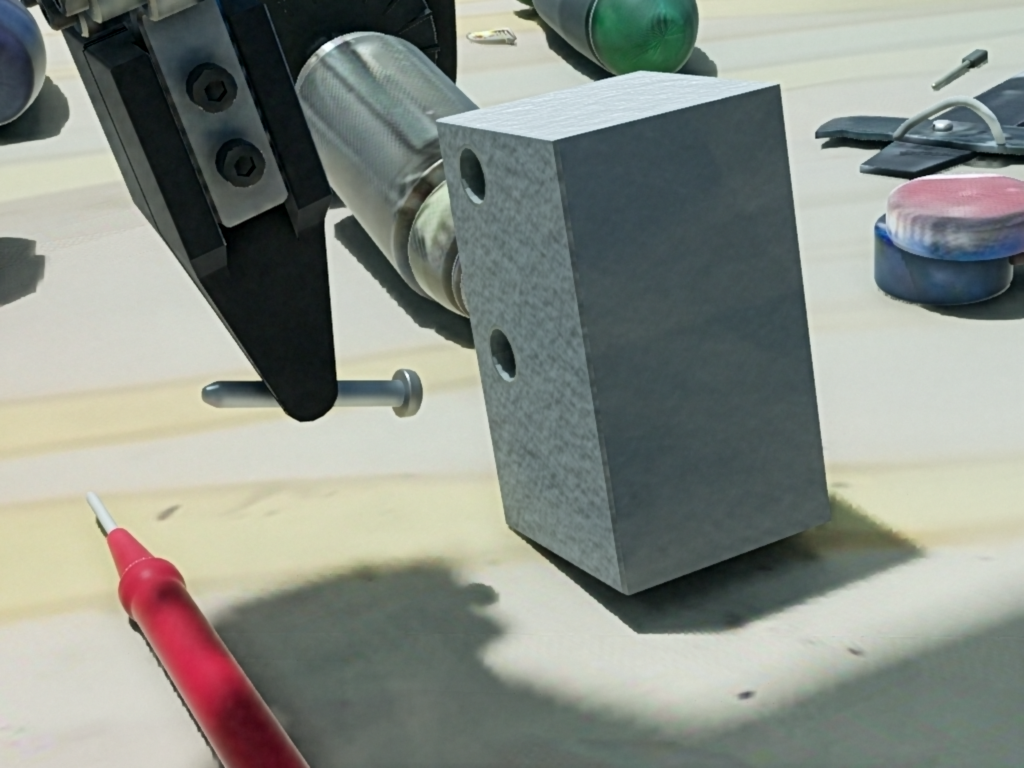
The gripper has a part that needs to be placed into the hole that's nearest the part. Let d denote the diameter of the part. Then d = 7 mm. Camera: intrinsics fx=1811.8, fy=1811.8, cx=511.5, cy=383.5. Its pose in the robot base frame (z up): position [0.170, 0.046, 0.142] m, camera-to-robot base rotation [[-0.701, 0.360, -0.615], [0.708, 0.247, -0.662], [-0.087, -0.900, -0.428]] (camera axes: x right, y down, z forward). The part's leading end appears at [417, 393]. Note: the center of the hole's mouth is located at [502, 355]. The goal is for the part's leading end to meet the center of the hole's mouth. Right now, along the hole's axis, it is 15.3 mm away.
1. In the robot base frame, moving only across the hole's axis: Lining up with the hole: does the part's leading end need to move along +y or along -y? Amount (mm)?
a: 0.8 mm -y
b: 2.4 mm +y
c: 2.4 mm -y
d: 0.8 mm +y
c
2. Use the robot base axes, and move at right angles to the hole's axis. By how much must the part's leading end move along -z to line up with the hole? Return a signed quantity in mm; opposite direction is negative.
-0.6
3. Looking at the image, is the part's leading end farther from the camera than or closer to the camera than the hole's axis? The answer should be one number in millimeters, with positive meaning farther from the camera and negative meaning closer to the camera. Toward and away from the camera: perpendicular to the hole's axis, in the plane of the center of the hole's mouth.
-2.0
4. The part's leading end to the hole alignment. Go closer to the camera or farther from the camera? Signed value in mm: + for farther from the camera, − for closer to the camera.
2.0
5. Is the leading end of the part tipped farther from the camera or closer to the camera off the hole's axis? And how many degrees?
Farther, 6°
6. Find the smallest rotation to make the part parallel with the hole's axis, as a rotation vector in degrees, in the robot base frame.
[5, 15, 1]
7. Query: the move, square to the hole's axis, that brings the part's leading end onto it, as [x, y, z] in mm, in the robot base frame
[-0.8, -2.4, 0.6]
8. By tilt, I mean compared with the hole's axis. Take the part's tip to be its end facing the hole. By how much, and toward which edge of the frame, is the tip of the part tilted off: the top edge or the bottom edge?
15° toward the bottom edge
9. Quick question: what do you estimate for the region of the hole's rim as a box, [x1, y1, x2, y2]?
[490, 329, 515, 381]
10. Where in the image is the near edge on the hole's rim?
[513, 352]
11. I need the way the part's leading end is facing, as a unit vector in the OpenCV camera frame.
[0.88, 0.00, 0.47]
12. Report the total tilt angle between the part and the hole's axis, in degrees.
16°
